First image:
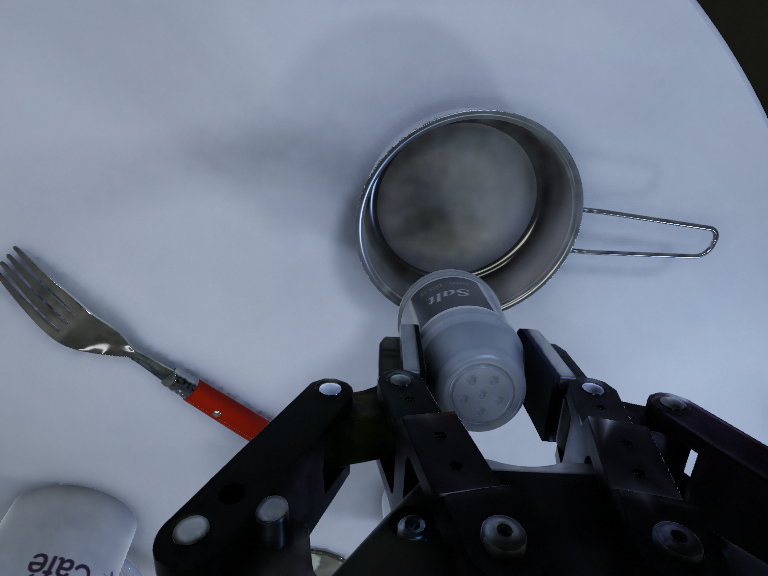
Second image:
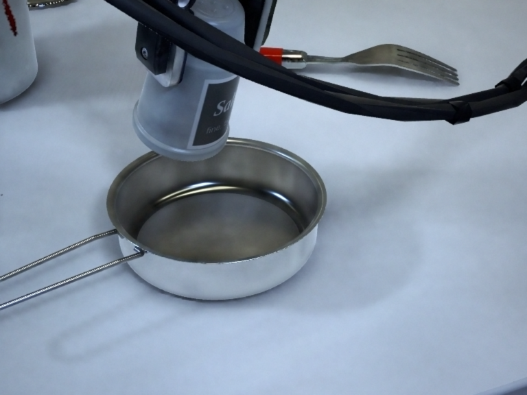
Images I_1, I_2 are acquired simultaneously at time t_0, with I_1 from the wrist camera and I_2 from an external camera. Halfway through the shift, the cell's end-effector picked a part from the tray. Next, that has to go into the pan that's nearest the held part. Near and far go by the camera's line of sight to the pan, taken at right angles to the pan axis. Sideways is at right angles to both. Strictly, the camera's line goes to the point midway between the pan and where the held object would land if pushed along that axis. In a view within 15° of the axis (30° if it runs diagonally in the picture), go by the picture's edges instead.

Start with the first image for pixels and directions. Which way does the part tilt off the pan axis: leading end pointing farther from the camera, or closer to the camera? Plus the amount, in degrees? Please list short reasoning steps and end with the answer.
Leading end at (448, 319)
50 mm back along its center line: (468, 365)
If it were straight, that would be at (474, 402)
The difference has a component of 32.1 px closer to the camera
At about 2.05 px/mm, that's 32.1 / 2.05 = 15.7 mm
Its rear end leans asin(15.7 / 50) = 18° that way, so its leading end points farther from the camera
So: farther, 18 degrees
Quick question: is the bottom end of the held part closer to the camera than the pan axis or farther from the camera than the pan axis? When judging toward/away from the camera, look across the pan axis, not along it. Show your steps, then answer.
The first image: leading end at (448, 319), pan at (469, 229)
The second image: leading end at (179, 127), pan at (217, 193)
Let g be the gap along the axis, d the offset away from the first image's camera, and s the offset to the right in the first image
s ≈ -22.7 mm
In the first image it looks 31.0 mm out along the axis: 0.49 g + 0.87 d + 0.1 s = 31.0
In the second image it looks 31.7 mm out along the axis: 0.82 g + 0.26 d - 0.51 s = 31.7
Solving: g = 15.1 mm, d = 29.7 mm
So: farther
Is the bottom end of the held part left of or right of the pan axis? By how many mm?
left, 22.7 mm
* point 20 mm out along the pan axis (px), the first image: (480, 251)
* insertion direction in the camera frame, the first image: [-0.07, -0.54, 0.84]
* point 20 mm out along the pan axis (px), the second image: (215, 156)
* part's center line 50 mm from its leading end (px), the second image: (202, 43)
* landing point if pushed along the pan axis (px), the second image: (181, 154)
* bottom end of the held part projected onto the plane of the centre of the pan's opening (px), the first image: (442, 299)
